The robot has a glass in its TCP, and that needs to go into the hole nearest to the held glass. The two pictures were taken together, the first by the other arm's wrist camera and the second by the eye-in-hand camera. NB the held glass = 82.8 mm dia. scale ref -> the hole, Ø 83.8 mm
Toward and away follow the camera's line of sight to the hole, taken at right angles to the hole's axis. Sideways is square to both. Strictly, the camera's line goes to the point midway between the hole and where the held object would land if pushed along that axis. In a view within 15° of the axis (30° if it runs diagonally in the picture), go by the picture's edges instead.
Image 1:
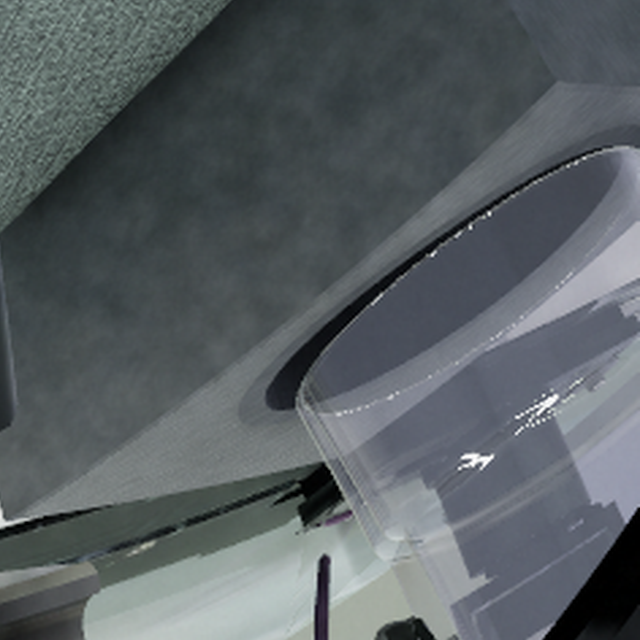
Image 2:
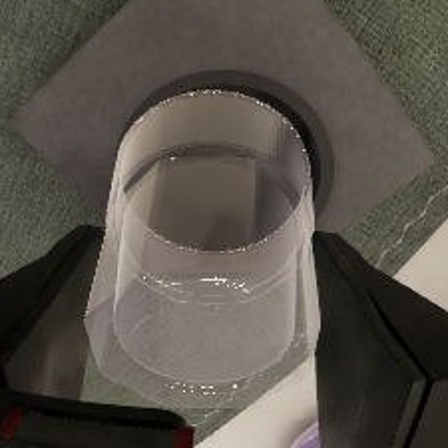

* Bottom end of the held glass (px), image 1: [475, 291]
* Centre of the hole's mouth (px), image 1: [448, 289]
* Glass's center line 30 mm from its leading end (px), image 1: [536, 418]
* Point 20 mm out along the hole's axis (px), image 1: [489, 374]
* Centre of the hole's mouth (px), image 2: [224, 177]
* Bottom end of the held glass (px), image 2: [212, 180]
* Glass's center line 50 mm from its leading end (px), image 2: [208, 260]
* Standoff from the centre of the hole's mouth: 3.4 mm
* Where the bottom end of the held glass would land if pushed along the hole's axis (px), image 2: [212, 177]
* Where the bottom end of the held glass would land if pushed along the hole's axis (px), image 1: [468, 277]
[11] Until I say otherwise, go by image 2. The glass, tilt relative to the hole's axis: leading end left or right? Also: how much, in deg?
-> Left, 1°
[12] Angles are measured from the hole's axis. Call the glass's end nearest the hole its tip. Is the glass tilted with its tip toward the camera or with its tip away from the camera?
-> It's tilted 4° with its tip toward the camera.
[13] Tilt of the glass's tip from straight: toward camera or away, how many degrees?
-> Toward, 4°
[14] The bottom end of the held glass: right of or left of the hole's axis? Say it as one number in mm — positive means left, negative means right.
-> 4.9
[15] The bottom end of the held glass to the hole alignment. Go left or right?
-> Right
